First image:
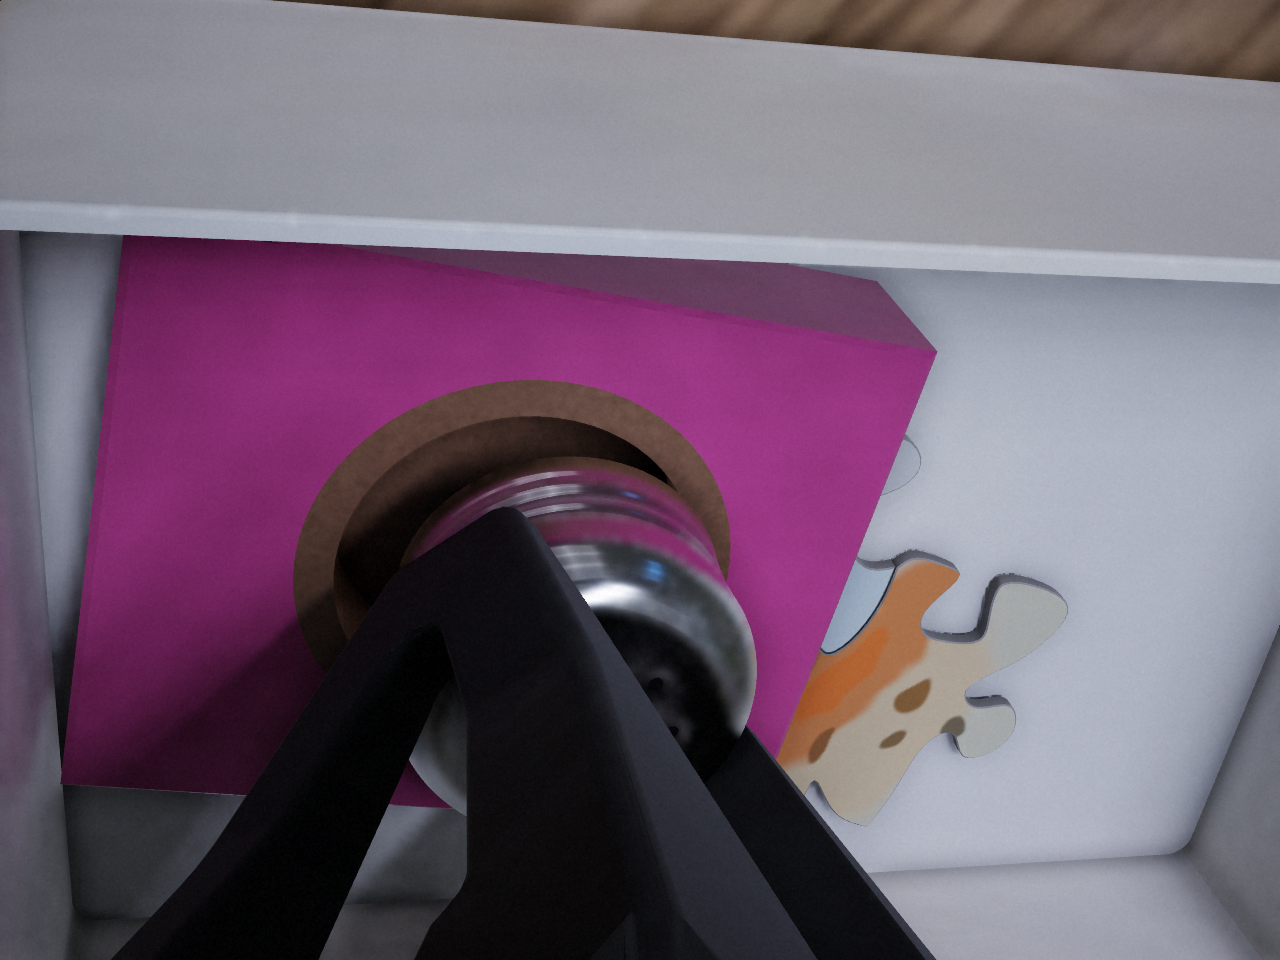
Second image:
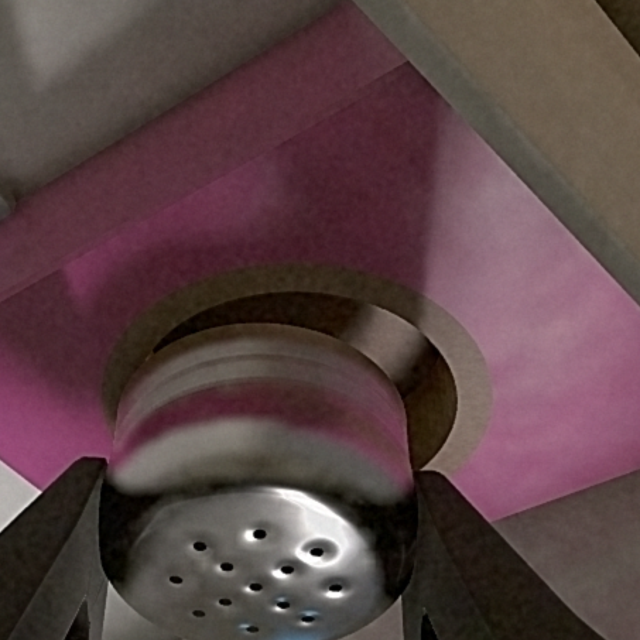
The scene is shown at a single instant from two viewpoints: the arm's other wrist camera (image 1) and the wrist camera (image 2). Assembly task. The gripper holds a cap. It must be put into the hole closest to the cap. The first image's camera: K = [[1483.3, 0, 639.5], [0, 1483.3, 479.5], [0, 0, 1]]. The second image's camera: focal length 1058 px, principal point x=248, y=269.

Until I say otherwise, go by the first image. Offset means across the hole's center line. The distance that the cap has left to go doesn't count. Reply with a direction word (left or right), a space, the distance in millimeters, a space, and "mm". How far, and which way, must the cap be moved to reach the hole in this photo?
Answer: left 3.5 mm

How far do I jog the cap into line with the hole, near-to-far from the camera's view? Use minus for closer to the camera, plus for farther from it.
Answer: -2.5 mm

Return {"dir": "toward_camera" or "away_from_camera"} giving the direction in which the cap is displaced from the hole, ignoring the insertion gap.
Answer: {"dir": "away_from_camera"}

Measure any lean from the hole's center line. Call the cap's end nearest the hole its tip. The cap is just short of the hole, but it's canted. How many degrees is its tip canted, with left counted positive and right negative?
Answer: -2°

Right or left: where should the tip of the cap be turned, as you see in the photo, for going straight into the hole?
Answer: left
